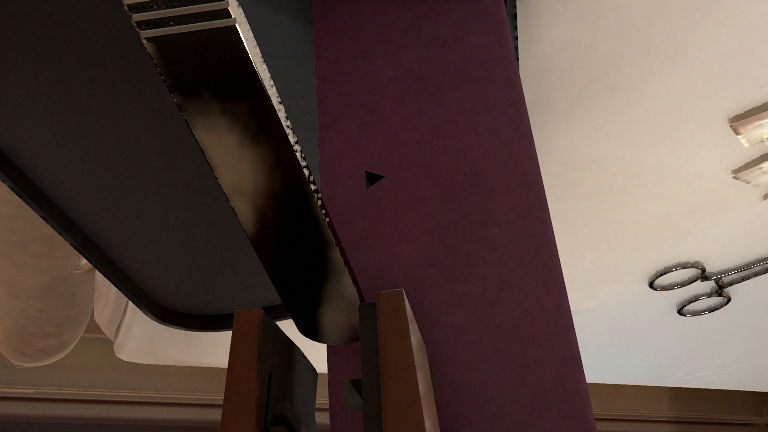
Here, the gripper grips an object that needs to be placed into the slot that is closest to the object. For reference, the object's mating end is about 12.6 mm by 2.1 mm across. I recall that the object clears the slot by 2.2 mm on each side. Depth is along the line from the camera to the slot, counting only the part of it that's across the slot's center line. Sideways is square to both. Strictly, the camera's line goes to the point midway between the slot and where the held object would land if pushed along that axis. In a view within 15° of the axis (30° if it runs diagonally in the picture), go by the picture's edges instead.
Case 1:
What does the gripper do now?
Tilt the object's rear end 3° left and 5° to the near side, pivoting on its leading end. Twist it 4° counterclockwise, as seen from its rear end. Move the object 3 mm right. Then guide it straight in.

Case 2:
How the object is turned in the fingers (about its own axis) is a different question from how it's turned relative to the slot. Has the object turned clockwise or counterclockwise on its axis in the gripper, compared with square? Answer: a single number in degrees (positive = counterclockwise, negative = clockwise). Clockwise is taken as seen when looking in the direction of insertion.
-3

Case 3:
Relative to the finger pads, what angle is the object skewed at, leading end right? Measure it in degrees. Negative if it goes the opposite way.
0
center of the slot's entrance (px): (389, 389)
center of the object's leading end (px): (342, 339)
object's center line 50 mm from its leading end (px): (253, 152)
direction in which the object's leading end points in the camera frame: [0.18, 0.59, 0.79]
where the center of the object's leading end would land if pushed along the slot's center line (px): (378, 396)
